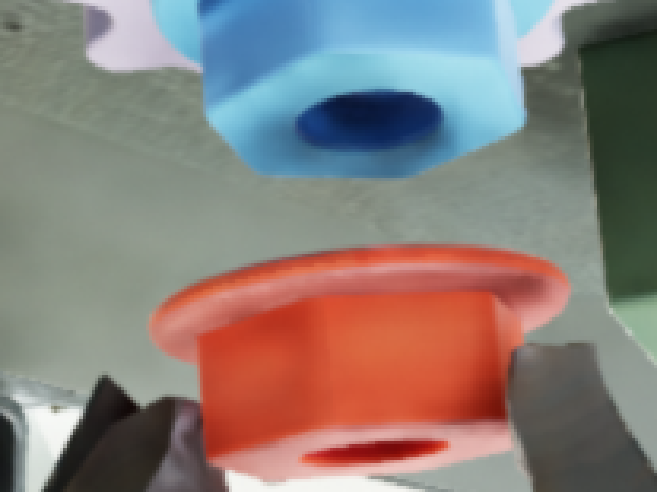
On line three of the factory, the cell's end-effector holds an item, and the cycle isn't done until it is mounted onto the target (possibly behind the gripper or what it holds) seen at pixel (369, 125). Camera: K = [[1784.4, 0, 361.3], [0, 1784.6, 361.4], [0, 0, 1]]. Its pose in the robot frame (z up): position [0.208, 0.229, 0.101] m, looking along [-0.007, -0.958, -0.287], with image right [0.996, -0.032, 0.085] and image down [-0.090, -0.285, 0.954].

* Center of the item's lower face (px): (358, 298)
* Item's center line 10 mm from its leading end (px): (370, 417)
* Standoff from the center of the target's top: 13.5 mm
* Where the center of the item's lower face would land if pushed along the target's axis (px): (344, 147)
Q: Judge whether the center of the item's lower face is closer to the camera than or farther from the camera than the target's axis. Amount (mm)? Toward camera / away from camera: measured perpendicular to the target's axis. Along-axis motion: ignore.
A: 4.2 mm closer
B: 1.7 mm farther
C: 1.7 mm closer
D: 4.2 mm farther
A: D
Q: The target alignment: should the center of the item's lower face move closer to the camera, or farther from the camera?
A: Closer
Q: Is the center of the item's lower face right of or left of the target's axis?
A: Left
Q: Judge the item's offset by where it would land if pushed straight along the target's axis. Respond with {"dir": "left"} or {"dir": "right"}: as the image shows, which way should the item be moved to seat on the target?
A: {"dir": "right"}
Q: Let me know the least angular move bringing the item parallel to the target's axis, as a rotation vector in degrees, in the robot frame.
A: [-5, -1, 0]
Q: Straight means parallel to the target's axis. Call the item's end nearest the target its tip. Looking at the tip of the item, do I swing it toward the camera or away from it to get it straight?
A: Away
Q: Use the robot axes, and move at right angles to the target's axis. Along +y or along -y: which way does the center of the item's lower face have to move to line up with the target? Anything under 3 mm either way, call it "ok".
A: +y
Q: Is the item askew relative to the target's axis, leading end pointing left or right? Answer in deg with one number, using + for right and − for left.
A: -1
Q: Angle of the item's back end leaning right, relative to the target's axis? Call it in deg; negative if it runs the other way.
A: 1
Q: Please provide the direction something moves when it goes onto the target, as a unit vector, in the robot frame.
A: [0.00, 0.00, -1.00]
